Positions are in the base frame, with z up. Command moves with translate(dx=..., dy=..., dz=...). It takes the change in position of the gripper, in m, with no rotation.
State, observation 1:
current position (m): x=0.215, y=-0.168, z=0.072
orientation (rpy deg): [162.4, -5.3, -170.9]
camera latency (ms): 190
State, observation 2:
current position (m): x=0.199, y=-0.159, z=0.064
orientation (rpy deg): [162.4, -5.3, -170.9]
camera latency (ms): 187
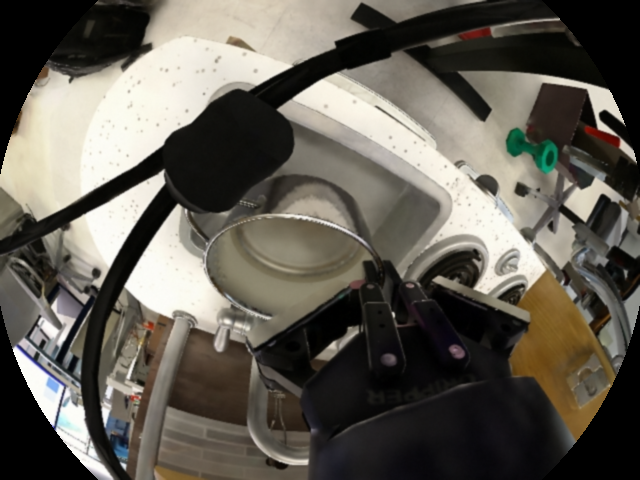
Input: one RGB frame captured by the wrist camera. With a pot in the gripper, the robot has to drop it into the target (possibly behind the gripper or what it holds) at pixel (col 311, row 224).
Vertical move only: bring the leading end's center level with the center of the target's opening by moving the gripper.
translate(dx=0.000, dy=0.000, dz=-0.012)

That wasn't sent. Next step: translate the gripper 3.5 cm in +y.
translate(dx=0.000, dy=0.035, dz=0.000)
